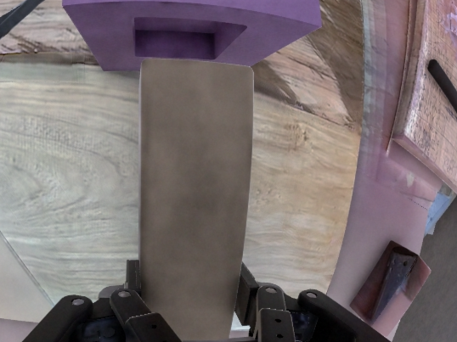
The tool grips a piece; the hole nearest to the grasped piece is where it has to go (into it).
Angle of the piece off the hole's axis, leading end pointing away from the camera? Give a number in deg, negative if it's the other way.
1

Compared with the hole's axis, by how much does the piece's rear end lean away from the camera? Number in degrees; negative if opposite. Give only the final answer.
-1

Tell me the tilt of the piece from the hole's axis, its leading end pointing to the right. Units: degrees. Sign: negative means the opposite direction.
0

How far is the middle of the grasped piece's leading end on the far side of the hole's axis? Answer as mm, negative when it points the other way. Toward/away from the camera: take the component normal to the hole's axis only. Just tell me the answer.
2.7

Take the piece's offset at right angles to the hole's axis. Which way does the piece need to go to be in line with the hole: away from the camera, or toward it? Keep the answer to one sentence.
It needs to go toward the camera.

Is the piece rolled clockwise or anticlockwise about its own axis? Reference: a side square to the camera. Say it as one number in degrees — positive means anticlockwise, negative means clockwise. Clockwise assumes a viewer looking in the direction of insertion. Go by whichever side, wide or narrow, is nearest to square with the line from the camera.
-10

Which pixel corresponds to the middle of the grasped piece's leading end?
(187, 74)

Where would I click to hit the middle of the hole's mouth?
(181, 41)

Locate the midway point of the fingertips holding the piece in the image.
(182, 273)

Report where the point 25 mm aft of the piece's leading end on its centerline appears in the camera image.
(186, 120)

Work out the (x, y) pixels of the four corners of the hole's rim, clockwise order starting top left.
(131, 17), (249, 25), (214, 60), (134, 56)

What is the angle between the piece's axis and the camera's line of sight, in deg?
78

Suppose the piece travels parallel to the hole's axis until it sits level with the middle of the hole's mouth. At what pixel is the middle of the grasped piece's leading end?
(186, 43)

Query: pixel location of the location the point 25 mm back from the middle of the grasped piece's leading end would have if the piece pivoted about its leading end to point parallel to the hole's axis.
(186, 120)

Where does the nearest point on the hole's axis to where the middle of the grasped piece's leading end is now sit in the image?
(182, 73)

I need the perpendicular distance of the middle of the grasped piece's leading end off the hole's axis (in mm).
3.8
